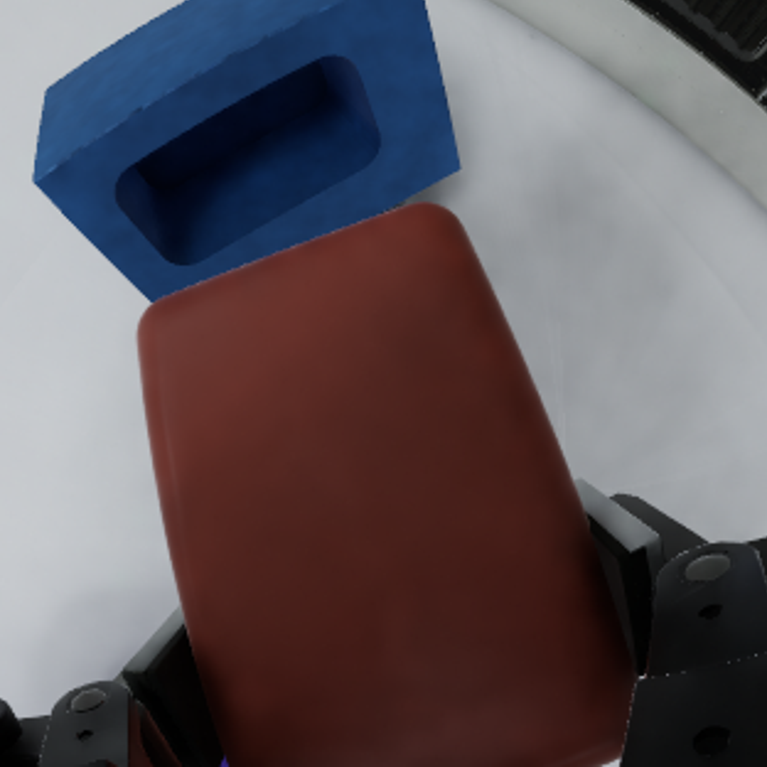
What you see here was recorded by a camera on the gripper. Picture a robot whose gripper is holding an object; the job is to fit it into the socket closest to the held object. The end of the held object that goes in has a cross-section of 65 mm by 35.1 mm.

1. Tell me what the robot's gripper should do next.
Swing the object's rear end 11° to the right and 10° toward the viewer, pivoting on its leading end. Shift the object 2.5 mm to the right and 1.6 mm toward the viewer. Then push it straight in.
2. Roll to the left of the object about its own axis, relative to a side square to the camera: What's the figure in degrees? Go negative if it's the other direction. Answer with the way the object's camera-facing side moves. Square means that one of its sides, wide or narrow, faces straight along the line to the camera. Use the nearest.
10
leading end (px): (300, 279)
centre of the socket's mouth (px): (254, 166)
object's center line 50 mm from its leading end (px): (371, 526)
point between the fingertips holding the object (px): (401, 568)
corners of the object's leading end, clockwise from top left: (140, 299), (429, 189), (440, 263), (205, 348)
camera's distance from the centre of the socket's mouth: 13.6 cm
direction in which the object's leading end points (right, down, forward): [-0.27, -0.84, 0.46]
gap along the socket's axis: 39.8 mm
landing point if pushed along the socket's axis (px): (247, 175)
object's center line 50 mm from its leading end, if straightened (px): (417, 498)
